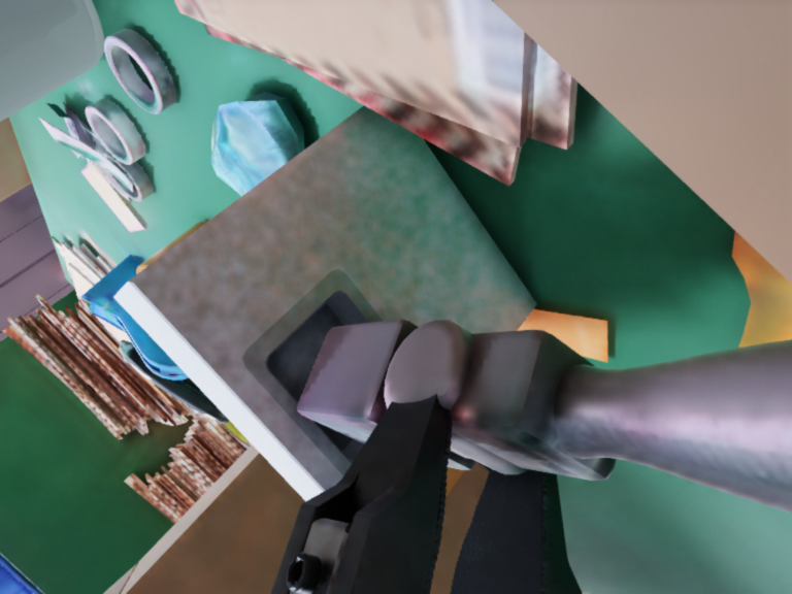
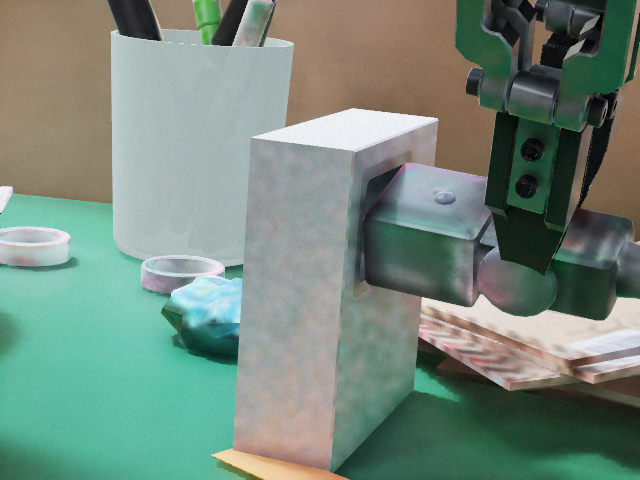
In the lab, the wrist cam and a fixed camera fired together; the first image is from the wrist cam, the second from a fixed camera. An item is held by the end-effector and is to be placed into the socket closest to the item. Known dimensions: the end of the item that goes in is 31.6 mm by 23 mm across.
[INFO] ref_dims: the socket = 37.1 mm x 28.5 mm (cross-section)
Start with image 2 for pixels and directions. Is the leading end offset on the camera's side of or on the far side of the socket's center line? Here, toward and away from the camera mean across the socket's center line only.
Camera's side

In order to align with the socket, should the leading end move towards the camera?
No

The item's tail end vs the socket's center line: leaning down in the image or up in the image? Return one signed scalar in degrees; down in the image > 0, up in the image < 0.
+4

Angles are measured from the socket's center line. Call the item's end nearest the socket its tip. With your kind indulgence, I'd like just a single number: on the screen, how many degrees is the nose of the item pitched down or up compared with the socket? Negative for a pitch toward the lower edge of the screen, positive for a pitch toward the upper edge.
+4°

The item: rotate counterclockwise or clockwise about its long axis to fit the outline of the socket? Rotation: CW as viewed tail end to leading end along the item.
Clockwise

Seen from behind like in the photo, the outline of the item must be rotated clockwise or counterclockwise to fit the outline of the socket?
clockwise

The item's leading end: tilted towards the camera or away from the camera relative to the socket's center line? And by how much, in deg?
Away, 3 degrees

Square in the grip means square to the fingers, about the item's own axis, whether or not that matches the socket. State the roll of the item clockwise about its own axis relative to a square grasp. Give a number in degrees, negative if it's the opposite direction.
0
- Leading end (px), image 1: [359, 392]
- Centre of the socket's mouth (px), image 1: [348, 376]
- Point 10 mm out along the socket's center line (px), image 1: [367, 376]
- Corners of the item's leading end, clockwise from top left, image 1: [327, 325], [417, 376], [389, 455], [292, 411]
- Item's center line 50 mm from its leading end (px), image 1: [505, 400]
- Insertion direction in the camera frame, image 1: [-0.53, 0.12, 0.84]
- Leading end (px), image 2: [383, 221]
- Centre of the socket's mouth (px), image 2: [383, 221]
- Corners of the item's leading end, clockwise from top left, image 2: [404, 159], [404, 226], [362, 285], [360, 216]
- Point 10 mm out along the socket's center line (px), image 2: [417, 225]
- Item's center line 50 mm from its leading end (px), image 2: [558, 258]
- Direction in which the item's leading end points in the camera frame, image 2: [-0.91, -0.20, 0.37]
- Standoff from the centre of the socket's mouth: 1.3 mm
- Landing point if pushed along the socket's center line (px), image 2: [379, 220]
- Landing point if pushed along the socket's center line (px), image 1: [357, 392]
